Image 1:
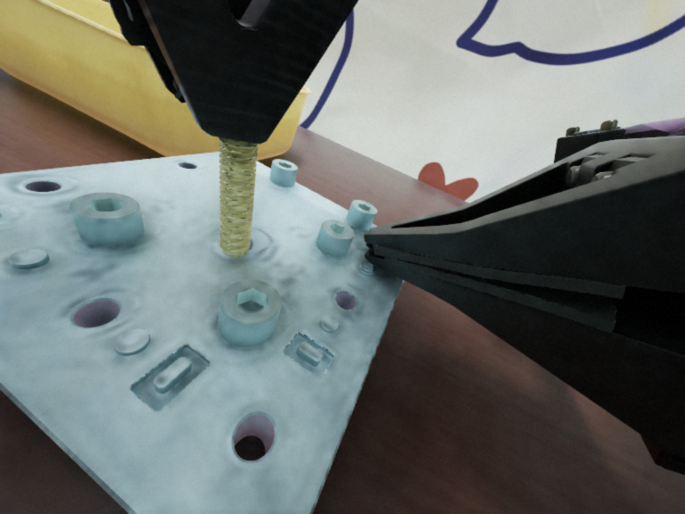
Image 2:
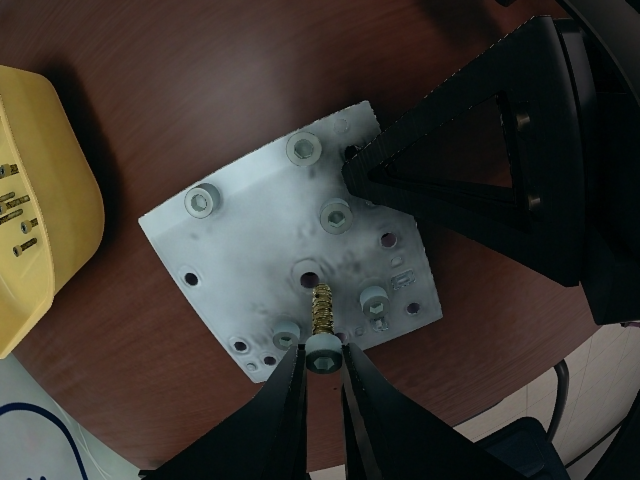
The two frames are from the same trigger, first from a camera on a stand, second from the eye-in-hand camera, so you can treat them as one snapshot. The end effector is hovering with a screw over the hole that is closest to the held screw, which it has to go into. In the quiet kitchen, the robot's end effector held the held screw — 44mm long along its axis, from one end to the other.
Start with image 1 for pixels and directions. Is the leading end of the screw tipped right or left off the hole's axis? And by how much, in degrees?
2.1 deg right

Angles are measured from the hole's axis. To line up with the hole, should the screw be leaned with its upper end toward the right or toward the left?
Its upper end should be leaned toward the right.

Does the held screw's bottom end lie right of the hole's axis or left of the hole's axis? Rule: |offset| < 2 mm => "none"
none

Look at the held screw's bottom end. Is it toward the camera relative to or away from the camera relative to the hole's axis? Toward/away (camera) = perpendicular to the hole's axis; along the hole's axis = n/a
toward
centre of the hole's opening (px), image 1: x=239, y=242
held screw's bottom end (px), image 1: x=236, y=251
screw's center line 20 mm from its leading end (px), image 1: x=238, y=188
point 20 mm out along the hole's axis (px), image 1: x=245, y=184
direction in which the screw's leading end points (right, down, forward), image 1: [-0.29, 0.75, 0.59]
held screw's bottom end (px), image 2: x=322, y=288
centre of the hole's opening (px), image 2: x=309, y=280
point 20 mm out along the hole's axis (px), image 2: x=309, y=306
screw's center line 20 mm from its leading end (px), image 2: x=323, y=317
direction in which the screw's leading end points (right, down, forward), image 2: [-0.01, -0.40, 0.92]
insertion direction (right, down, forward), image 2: [-0.02, -0.36, 0.93]
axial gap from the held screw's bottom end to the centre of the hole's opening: 2 mm
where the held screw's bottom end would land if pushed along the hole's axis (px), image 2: x=322, y=286
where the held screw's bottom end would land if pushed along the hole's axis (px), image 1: x=235, y=255
